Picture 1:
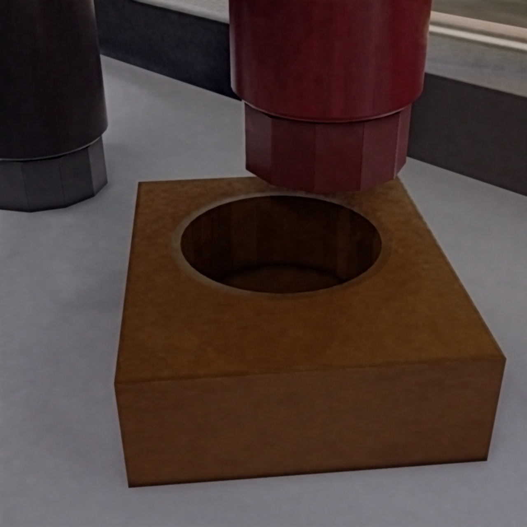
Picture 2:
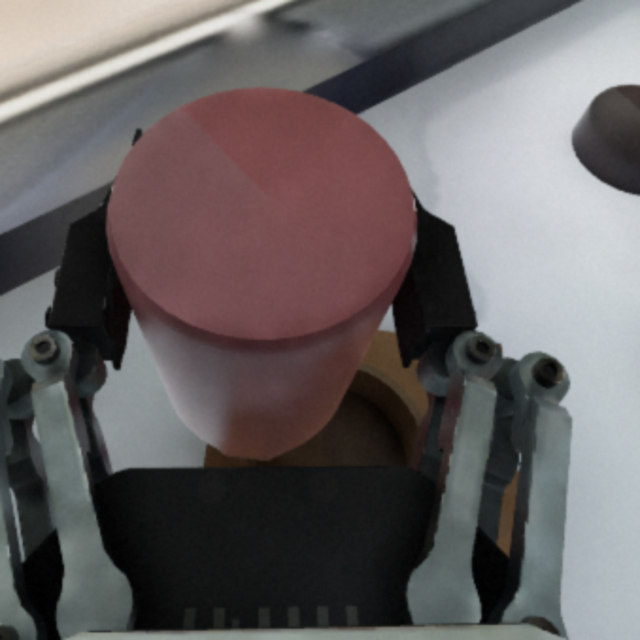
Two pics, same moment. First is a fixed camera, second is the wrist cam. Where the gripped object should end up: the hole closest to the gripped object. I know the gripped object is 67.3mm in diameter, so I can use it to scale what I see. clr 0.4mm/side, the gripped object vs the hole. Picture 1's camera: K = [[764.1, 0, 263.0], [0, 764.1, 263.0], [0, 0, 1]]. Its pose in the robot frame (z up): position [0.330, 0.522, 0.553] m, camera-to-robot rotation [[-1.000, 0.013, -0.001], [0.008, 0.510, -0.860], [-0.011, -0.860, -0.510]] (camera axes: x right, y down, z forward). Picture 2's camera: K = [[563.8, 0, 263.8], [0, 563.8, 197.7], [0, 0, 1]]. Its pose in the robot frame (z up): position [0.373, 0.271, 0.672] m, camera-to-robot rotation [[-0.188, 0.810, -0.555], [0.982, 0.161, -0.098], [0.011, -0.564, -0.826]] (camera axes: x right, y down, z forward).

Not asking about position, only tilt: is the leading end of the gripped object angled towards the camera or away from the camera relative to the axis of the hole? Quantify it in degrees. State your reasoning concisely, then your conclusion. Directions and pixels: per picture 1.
If it were straight, the gripped object would be seen about 67° from end-on
It's seen about 67° from end-on
Its back end leans 67 - 67 = 0°
So: 0°
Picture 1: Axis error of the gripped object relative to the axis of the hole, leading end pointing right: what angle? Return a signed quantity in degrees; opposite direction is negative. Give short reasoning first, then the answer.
Leading end at (323, 157)
50 mm back along its center line: (328, 20)
If it were straight, that would be at (327, 20)
The difference has a component of 0.9 px right
At about 2.96 px/mm, that's 0.9 / 2.96 = 0.3 mm
Its back end leans asin(0.3 / 50) = 0° that way
So: 0
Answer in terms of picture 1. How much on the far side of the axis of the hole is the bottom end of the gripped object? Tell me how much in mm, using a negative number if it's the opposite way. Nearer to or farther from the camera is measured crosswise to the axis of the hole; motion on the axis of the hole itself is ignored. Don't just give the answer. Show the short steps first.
Picture 1: leading end at (323, 157), hole at (280, 238)
Picture 2: leading end at (255, 379), hole at (339, 449)
Let g be the gap along the axis, d the offset away from picture 1's camera, and s the offset to the right in picture 1
s ≈ 14.6 mm
In picture 1 it looks 30.4 mm out along the axis: 0.88 g + 0.48 d - 0.02 s = 30.4
In picture 2 it looks -41.4 mm across the axis (right is positive): -0.93 d - 0.38 s = -41.4
Solving: g = 13.8 mm, d = 38.6 mm
So: 38.6
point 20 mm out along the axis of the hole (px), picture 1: (280, 185)
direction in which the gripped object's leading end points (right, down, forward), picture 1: [0.01, 0.85, 0.52]
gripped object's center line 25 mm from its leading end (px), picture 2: (256, 359)
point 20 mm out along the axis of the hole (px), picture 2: (346, 439)
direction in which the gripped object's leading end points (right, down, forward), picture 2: [-0.02, 0.57, 0.82]
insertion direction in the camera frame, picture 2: [-0.01, 0.56, 0.83]
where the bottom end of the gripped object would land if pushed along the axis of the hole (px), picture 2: (255, 389)
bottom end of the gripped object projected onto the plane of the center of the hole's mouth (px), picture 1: (322, 190)
